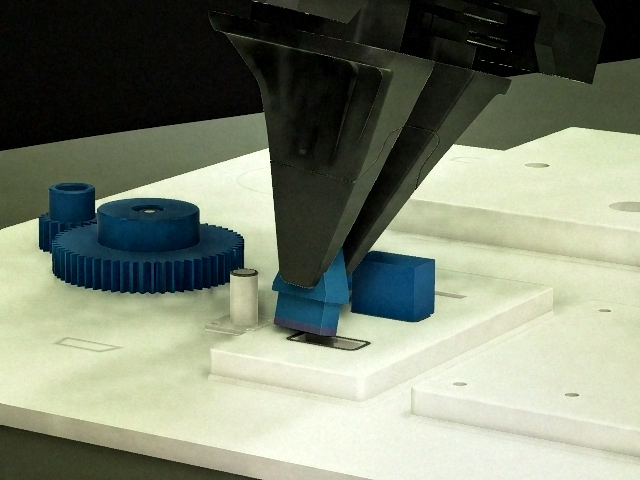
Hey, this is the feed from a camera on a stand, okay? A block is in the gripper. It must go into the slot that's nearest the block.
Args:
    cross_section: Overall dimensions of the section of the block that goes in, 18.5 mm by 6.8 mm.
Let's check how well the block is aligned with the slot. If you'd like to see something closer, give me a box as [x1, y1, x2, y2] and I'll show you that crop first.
[210, 210, 380, 380]
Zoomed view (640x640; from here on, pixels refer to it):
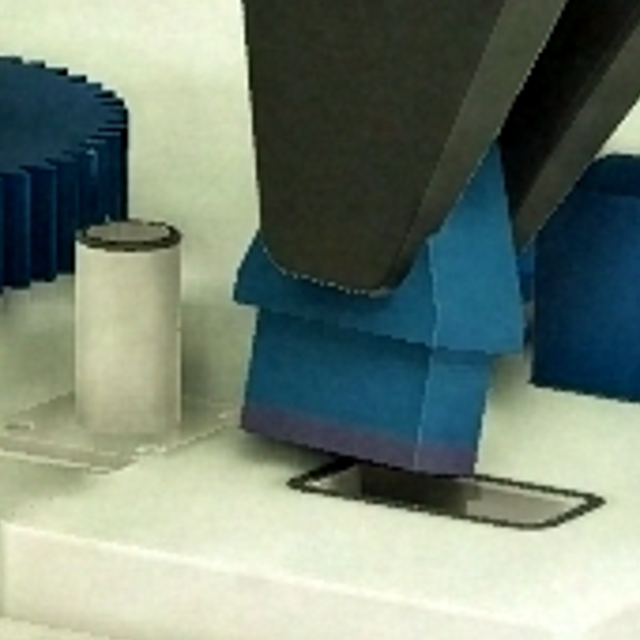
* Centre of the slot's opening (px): (445, 492)
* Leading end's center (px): (355, 453)
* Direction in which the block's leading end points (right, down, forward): [-0.16, 0.99, 0.03]
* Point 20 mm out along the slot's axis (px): (448, 232)
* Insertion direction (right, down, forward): [-0.01, 0.97, 0.23]
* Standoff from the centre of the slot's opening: 2 mm
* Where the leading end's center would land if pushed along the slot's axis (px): (355, 474)

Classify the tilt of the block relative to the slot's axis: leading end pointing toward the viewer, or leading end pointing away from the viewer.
Toward

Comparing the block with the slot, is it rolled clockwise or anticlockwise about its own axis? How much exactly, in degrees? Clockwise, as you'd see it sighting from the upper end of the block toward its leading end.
12° clockwise

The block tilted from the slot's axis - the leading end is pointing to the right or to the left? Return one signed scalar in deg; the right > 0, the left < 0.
-9

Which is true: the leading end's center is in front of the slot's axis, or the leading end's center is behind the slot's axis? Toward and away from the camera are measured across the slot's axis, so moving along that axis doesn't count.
Behind

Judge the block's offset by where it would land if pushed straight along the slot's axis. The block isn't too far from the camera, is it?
Yes, it is.
